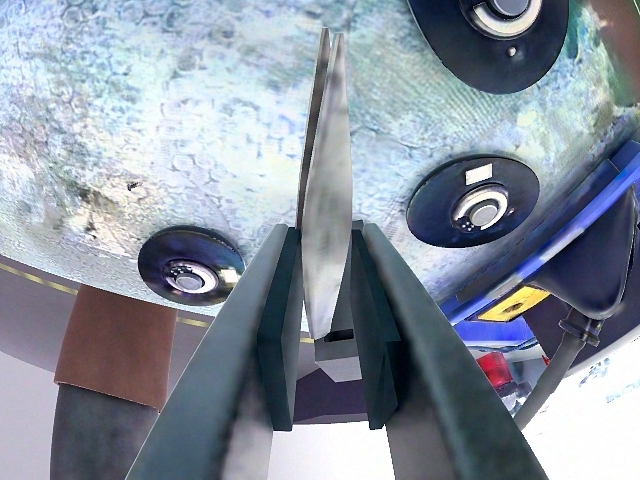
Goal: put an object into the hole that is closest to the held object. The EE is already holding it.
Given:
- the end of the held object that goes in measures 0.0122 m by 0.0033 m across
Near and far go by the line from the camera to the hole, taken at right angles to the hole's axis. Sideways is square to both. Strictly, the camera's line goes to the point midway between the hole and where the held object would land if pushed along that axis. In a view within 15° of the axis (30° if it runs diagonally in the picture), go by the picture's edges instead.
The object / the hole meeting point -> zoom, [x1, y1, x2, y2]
[240, 270, 360, 390]
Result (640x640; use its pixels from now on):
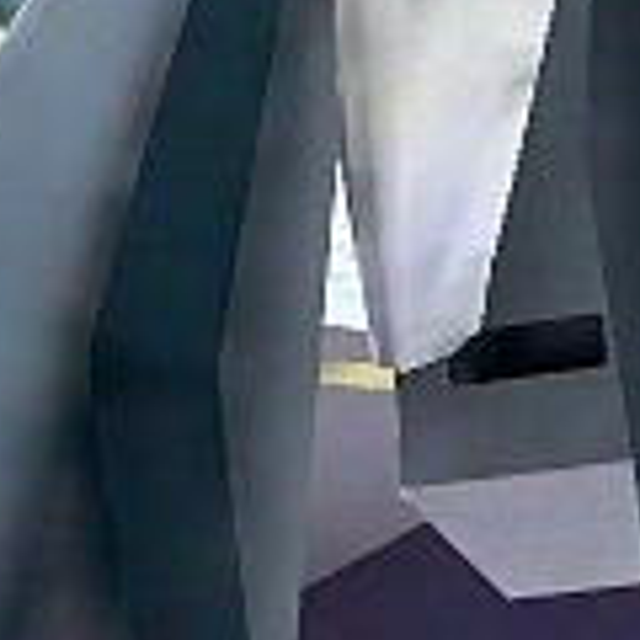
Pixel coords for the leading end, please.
(425, 349)
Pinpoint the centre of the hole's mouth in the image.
(525, 350)
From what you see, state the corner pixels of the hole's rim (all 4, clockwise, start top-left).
(446, 334), (602, 311), (608, 365), (449, 387)
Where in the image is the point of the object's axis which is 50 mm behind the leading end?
(437, 59)
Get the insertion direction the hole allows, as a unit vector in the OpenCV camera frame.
[0.23, 0.61, 0.76]
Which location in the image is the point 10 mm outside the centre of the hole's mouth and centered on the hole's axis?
(503, 309)
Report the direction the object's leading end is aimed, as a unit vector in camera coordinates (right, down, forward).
[-0.02, 0.62, 0.78]
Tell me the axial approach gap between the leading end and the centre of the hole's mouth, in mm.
2.6 mm
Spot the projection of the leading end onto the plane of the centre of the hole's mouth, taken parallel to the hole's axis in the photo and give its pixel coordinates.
(432, 359)
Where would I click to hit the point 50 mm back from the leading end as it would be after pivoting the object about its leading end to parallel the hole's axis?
(228, 66)
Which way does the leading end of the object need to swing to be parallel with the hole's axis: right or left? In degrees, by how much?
Right, 12°
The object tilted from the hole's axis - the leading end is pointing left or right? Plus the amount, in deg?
Left, 12°
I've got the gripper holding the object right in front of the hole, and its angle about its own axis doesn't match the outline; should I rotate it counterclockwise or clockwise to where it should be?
Rotate it 20° clockwise.
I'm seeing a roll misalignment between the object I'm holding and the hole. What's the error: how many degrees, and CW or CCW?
20° CCW
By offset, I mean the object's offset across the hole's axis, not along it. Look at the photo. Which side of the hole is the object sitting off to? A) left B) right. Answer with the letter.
A
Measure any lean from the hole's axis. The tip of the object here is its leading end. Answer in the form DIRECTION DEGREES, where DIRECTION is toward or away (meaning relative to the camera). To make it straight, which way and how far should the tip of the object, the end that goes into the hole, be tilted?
toward 7
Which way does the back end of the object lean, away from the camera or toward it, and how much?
Toward the camera, 7 degrees.
